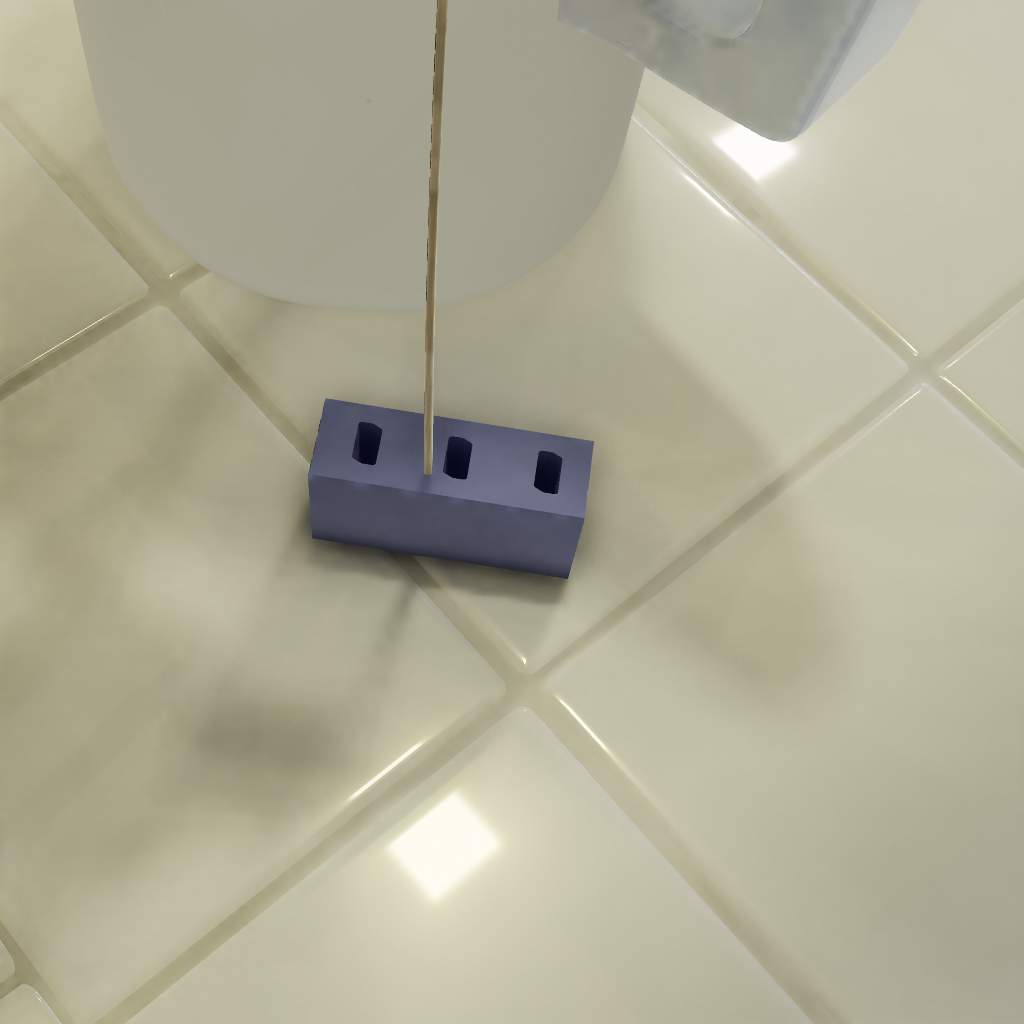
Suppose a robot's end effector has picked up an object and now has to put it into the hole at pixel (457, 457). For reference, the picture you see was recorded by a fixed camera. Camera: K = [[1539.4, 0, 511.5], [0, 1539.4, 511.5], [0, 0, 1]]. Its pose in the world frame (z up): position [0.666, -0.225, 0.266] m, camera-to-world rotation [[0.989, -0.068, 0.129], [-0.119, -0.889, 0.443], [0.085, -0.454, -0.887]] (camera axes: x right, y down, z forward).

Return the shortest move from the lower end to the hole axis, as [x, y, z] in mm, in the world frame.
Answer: [5.8, 3.8, 0.0]
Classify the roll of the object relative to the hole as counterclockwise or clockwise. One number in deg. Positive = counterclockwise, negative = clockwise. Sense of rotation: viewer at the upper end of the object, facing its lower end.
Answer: 6
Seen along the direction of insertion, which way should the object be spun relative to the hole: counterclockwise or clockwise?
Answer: It should be spun clockwise.
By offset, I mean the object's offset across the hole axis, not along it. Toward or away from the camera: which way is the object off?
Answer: Toward the camera
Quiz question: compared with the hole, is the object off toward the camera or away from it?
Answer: Toward it
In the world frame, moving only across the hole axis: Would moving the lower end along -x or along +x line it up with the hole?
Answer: +x
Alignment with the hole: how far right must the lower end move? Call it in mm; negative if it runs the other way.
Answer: 5.1
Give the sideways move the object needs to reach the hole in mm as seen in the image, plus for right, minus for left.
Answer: +5.1 mm
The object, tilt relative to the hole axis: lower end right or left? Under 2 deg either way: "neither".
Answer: neither
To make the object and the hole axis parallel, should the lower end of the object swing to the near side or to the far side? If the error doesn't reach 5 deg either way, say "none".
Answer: none
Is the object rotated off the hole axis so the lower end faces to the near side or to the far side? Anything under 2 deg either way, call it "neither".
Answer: neither
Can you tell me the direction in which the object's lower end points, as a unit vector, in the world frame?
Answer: [0.01, -0.02, -1.00]
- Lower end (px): [428, 462]
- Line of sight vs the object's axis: 30 deg
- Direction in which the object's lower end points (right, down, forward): [-0.08, 0.47, 0.88]
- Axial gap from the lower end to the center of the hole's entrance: 5.8 mm
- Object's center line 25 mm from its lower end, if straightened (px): [434, 387]
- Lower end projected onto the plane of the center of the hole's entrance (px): [427, 478]
